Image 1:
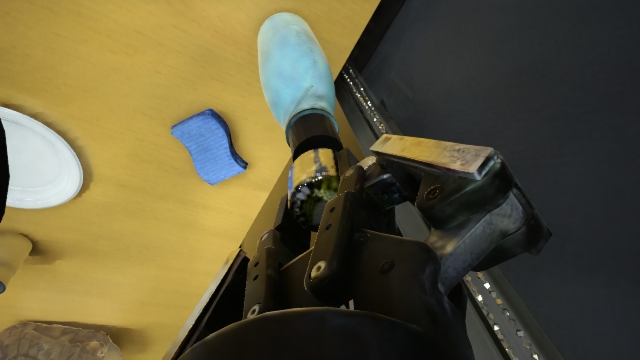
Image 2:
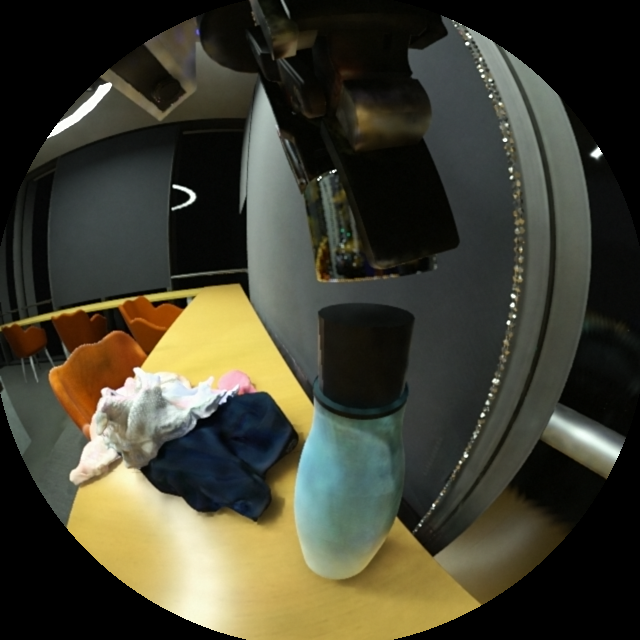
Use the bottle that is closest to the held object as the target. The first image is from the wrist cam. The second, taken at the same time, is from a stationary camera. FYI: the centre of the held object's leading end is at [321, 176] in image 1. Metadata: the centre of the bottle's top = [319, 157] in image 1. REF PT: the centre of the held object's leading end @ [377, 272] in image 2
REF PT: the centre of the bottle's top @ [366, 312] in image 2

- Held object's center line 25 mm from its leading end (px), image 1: [324, 201]
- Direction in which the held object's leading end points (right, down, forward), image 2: [0.16, 0.95, 0.28]
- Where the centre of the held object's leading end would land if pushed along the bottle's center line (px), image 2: [375, 314]
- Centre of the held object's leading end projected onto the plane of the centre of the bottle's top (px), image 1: [317, 163]
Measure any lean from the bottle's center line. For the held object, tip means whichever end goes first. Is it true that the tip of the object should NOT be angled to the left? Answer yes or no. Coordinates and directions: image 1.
no
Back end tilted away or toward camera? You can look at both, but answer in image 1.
toward
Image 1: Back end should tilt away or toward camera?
away
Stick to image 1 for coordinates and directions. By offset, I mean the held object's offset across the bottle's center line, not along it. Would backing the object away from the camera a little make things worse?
Yes
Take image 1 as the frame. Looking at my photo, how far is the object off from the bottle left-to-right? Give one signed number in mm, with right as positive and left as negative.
-2 mm
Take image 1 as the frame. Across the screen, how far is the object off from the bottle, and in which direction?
2 mm to the left
